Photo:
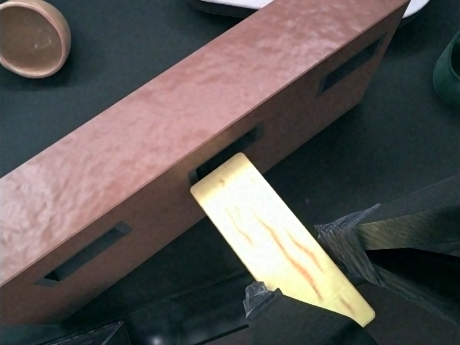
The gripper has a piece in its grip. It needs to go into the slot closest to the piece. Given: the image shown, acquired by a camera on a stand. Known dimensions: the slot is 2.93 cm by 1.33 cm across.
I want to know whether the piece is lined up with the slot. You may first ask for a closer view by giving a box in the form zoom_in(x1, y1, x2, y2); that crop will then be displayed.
zoom_in(120, 90, 370, 340)
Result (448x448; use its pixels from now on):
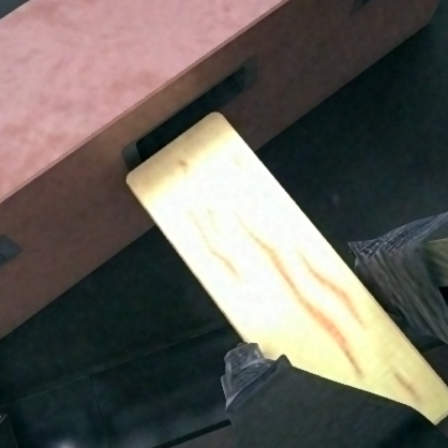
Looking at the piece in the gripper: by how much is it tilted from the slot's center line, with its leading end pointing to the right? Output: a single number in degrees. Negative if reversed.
0
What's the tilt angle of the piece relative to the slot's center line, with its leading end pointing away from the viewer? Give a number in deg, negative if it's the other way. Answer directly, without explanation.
0
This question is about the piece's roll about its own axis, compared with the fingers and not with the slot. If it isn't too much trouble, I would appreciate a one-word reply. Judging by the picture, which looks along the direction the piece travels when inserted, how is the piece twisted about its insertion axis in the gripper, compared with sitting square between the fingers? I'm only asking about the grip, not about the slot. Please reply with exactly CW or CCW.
CCW
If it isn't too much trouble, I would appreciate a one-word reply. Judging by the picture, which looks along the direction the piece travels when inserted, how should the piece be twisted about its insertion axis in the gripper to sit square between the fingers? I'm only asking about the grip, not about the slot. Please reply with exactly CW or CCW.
CW
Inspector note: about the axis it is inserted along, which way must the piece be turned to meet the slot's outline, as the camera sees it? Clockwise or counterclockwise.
clockwise
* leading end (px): (172, 148)
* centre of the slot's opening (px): (192, 114)
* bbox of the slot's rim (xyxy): [134, 64, 245, 163]
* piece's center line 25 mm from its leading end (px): (242, 237)
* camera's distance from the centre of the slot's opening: 16.5 cm
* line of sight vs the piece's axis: 72°
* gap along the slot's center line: 3 mm
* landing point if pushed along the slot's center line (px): (164, 138)
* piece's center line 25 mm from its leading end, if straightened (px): (242, 236)
